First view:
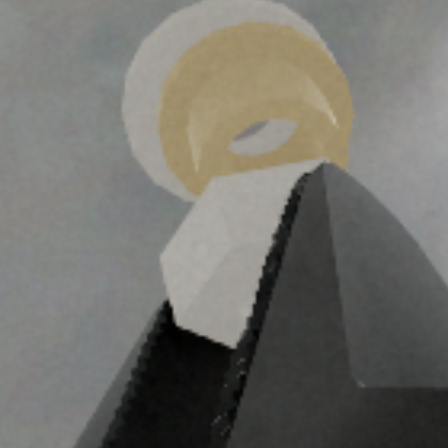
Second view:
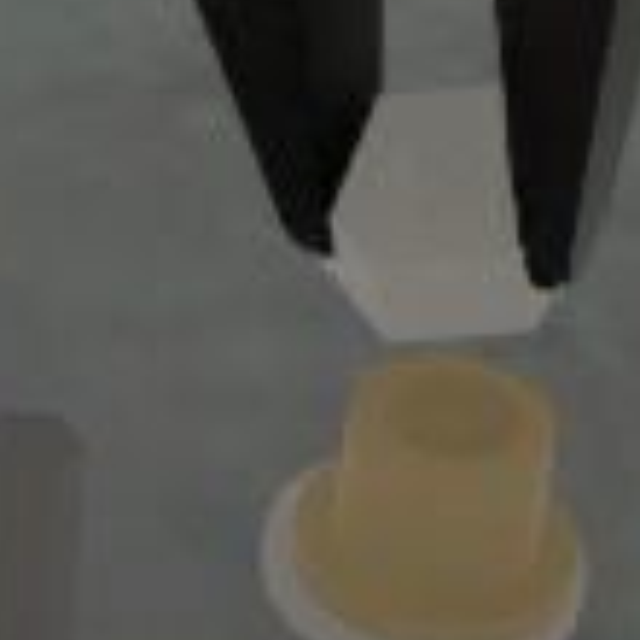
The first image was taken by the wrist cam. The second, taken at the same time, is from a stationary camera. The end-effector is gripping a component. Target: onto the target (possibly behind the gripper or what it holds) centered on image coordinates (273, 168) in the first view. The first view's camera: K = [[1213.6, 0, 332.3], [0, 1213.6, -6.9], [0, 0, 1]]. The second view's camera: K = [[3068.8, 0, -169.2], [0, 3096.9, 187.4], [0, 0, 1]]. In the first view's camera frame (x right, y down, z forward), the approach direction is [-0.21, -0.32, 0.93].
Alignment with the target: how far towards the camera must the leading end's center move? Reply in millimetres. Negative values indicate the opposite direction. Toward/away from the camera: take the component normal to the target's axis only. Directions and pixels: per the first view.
-0.5
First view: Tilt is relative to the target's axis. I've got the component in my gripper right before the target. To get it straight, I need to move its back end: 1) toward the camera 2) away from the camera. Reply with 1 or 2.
1
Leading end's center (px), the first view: [269, 235]
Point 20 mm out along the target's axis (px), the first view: [339, 347]
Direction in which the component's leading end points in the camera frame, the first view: [-0.27, -0.59, 0.76]
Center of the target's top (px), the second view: [452, 414]
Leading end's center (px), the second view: [458, 248]
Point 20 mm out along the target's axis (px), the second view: [506, 51]
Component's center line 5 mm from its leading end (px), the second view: [444, 172]
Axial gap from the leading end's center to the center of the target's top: 8.5 mm
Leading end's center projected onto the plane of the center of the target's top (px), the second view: [437, 395]
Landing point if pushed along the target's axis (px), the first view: [248, 170]
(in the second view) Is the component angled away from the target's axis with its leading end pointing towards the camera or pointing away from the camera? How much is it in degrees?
Away, 14.1°
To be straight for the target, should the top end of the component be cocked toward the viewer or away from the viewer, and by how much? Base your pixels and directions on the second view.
Away from the viewer, 14.1°
